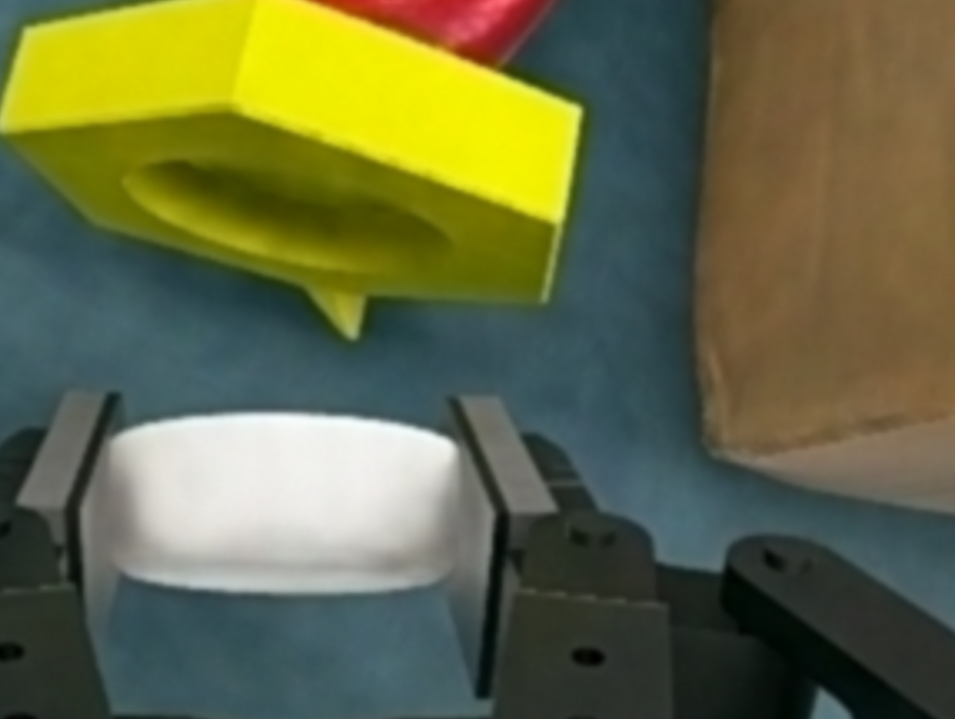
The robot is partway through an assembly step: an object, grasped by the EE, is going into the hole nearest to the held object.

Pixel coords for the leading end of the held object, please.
[284, 453]

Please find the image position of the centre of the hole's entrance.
[289, 222]

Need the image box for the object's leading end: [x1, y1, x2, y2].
[109, 413, 460, 483]

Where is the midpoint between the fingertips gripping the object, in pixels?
[282, 482]

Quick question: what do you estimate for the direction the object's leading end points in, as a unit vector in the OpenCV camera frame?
[0.03, -0.96, 0.28]

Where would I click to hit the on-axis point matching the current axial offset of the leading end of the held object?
[238, 444]

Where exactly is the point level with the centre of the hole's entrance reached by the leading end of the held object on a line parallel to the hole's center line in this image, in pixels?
[335, 226]

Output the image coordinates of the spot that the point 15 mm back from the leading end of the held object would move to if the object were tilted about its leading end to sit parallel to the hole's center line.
[256, 577]

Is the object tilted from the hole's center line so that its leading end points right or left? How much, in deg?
left, 11 deg

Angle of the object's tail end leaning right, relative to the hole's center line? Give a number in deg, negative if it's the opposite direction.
11

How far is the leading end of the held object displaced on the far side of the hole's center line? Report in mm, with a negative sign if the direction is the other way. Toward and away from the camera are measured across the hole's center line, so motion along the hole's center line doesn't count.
-3

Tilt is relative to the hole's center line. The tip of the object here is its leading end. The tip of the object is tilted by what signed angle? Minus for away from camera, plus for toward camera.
-7°

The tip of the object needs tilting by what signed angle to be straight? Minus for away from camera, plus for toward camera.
+7°

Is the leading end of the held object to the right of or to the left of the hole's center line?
right

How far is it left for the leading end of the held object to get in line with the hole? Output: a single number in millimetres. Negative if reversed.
6

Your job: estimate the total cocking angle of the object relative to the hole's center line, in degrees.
13 deg
